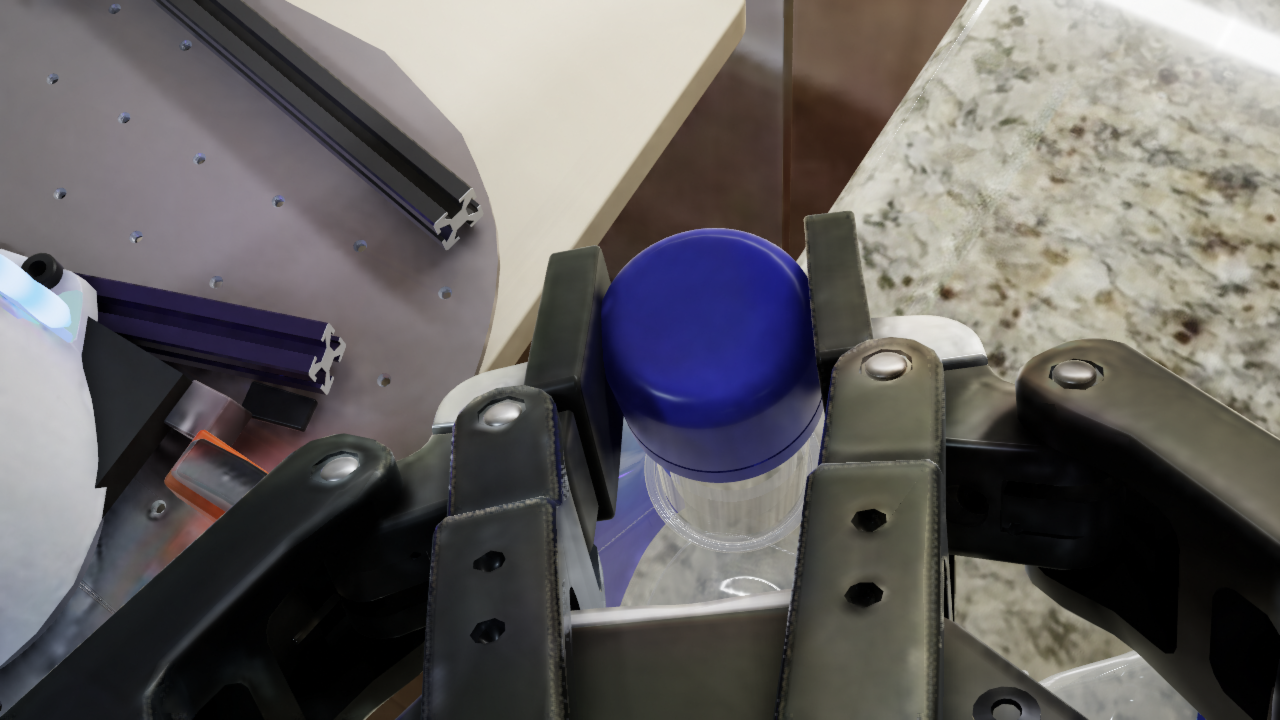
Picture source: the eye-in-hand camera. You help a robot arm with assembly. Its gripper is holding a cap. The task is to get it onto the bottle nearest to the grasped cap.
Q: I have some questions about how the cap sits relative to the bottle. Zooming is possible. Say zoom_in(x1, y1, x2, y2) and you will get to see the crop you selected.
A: zoom_in(540, 260, 930, 650)
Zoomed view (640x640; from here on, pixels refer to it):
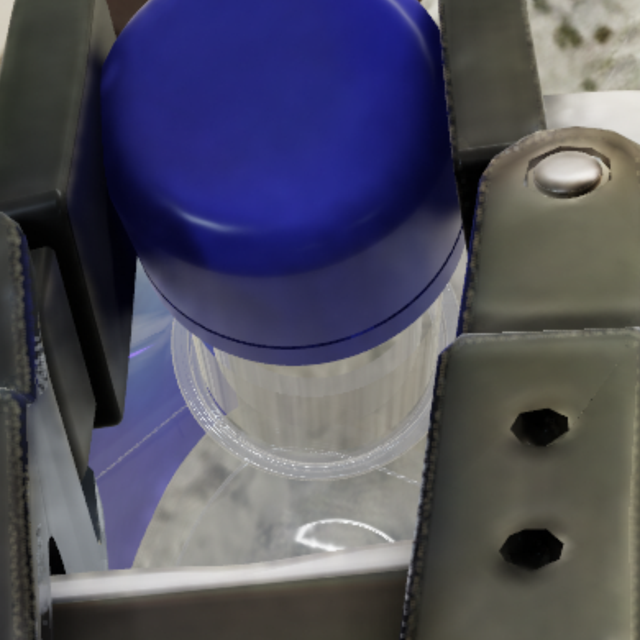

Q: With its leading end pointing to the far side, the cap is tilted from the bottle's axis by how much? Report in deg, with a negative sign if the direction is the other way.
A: -6

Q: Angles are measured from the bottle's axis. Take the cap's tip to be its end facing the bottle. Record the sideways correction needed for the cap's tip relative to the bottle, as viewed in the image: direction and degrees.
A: Left, 4°

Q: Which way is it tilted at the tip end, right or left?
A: right
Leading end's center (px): (301, 212)
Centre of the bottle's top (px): (311, 269)
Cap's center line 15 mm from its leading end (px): (279, 130)
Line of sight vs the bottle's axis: 20°
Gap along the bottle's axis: 0.0144 m
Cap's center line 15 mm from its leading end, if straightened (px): (294, 145)
